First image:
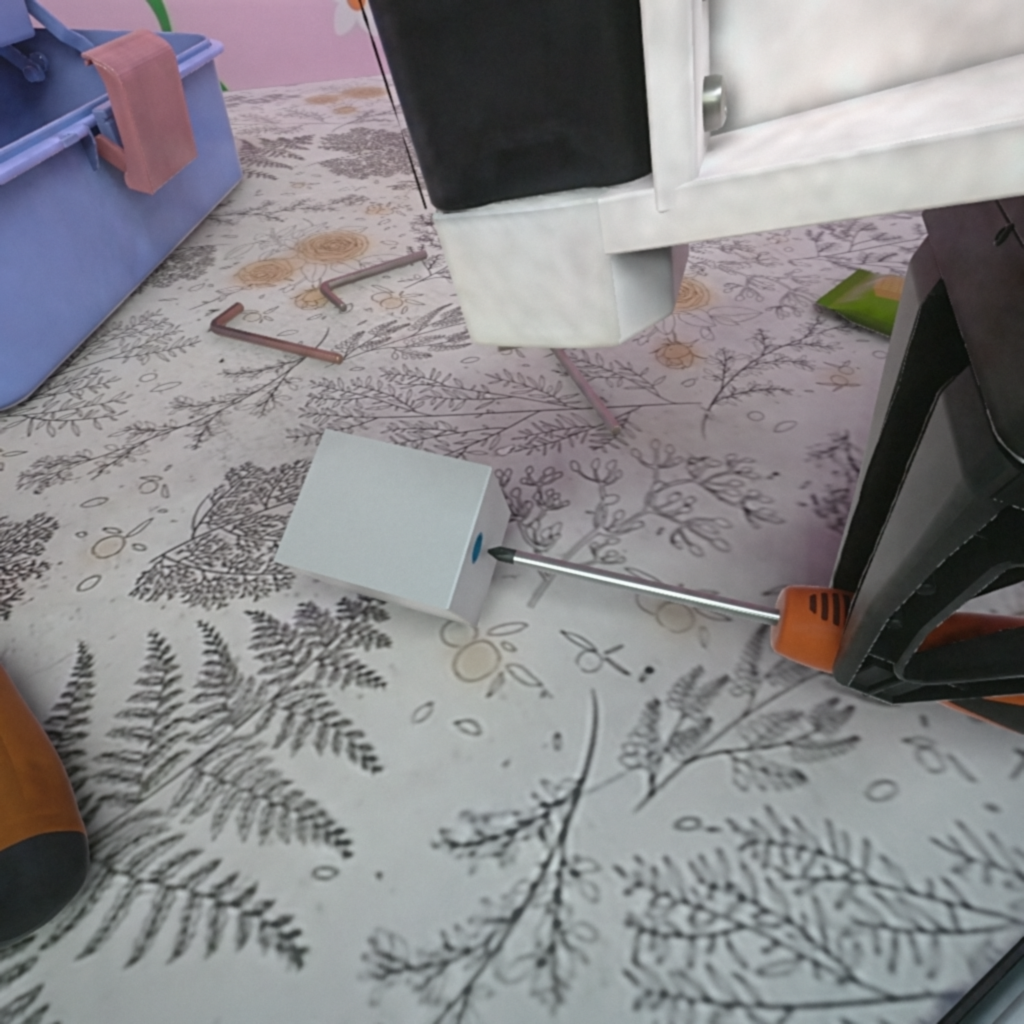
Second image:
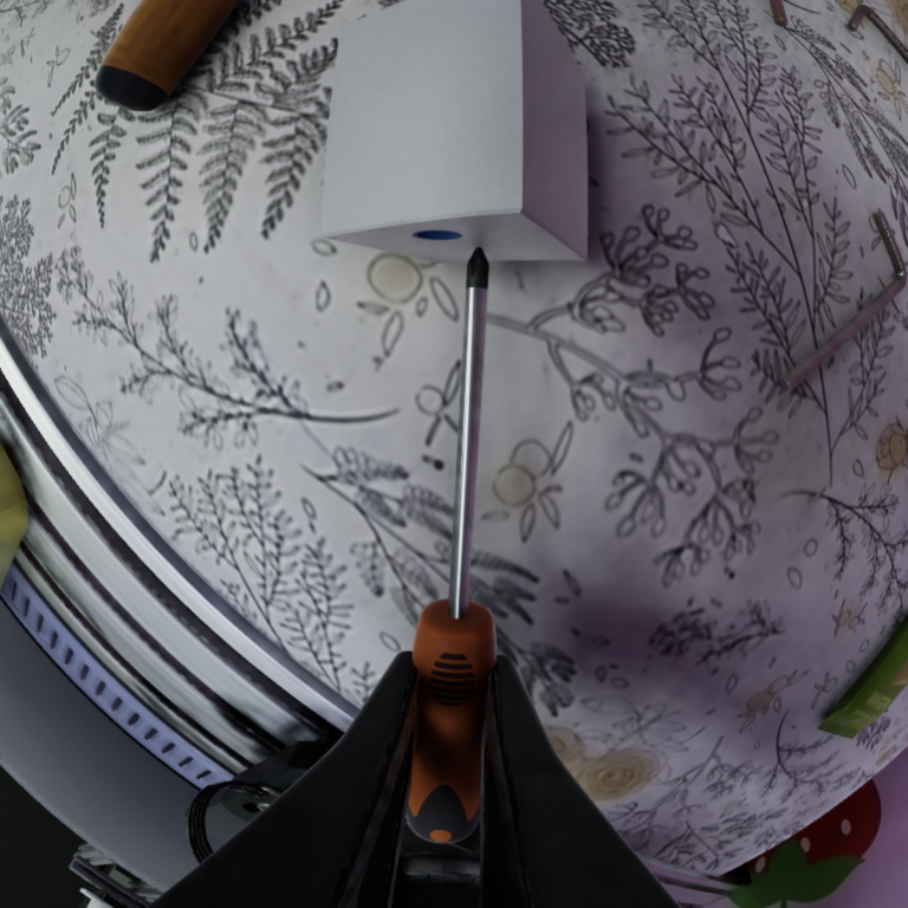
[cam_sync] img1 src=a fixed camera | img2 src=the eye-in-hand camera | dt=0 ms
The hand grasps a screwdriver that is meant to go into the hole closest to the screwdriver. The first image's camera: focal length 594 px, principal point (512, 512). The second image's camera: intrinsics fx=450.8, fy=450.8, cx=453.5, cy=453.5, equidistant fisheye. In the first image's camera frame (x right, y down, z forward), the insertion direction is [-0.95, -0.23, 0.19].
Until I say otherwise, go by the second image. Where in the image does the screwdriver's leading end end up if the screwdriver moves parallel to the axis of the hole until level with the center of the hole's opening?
(479, 246)
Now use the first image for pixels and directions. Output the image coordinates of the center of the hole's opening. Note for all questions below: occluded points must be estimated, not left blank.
(477, 547)
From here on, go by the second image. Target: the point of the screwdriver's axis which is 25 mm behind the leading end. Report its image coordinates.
(471, 384)
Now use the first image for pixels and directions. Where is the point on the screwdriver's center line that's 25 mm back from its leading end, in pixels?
(580, 572)
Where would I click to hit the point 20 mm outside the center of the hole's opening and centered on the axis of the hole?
(556, 568)
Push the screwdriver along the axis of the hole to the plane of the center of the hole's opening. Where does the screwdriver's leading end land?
(486, 550)
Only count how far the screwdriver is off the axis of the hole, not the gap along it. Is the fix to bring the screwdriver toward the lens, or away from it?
Toward the lens, 11.4 mm.
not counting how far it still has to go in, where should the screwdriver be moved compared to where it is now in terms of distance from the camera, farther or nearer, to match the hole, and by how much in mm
nearer, 11.4 mm
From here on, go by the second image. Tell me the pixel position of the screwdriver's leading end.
(479, 247)
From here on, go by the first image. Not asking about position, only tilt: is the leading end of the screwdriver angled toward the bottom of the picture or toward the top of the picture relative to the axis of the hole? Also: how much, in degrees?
1 degree down
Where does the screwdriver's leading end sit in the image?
(487, 550)
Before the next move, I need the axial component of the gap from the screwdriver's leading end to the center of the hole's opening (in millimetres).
0.3
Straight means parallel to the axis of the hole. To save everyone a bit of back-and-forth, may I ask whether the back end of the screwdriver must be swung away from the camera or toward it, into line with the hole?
Away
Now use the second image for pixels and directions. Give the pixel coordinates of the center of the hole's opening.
(437, 235)
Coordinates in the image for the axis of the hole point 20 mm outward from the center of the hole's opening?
(433, 356)
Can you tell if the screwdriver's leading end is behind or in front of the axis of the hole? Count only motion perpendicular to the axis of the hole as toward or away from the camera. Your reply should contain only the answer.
Behind
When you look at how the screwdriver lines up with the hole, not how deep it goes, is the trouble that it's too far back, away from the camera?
Yes
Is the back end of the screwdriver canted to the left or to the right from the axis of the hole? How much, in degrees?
1 degree left
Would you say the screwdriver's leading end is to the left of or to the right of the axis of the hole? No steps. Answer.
Right
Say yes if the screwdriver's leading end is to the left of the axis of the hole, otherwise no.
No
